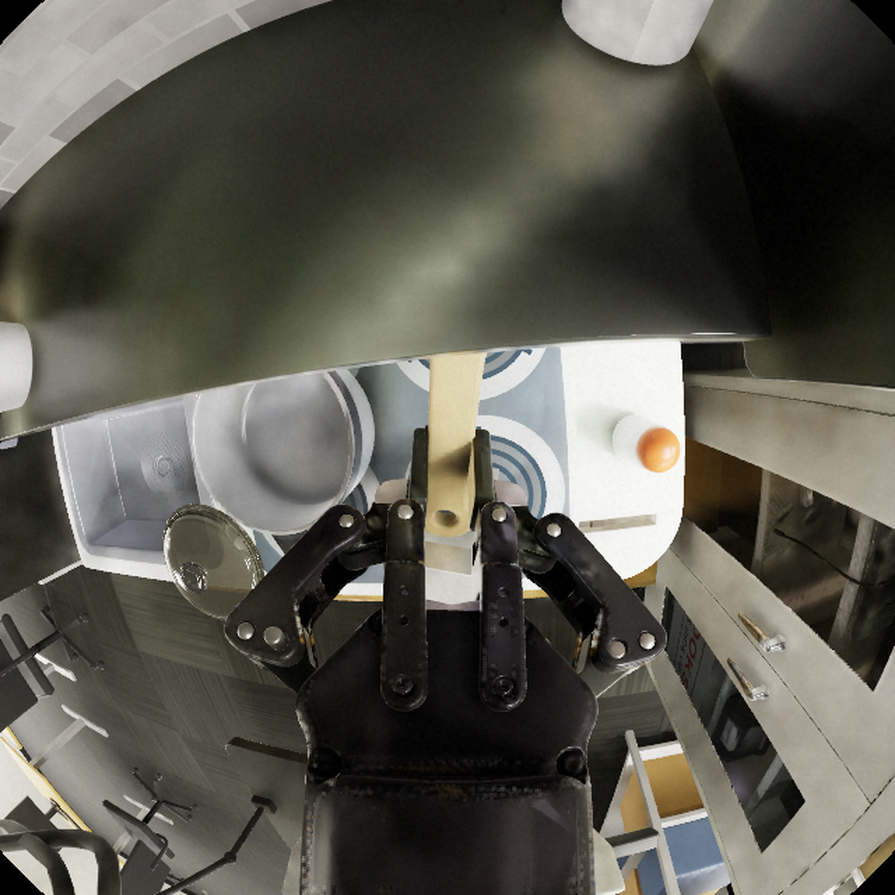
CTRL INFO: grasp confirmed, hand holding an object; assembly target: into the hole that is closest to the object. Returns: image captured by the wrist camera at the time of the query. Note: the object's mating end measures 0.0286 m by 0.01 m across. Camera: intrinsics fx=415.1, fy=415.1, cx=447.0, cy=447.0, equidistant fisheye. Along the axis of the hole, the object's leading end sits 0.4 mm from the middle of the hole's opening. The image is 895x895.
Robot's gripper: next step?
Roll the object 4° clockwise, as seen from its back end. Then slide it straight in.

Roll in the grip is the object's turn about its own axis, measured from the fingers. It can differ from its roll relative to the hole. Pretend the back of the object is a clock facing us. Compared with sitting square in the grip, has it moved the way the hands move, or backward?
It has moved the way the hands move, 6°.

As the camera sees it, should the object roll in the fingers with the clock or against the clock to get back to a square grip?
against the clock

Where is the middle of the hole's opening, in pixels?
(443, 532)

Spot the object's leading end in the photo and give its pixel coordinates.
(444, 530)

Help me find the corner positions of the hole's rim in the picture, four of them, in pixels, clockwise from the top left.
(414, 516), (478, 527), (474, 549), (408, 537)

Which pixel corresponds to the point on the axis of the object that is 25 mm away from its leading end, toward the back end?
(446, 496)

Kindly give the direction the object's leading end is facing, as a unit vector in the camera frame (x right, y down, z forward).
[-0.05, 0.78, 0.63]

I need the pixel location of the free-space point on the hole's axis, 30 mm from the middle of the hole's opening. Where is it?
(448, 490)

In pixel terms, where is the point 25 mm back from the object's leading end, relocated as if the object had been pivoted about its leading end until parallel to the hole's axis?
(447, 496)

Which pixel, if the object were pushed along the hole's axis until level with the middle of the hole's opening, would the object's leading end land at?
(444, 531)
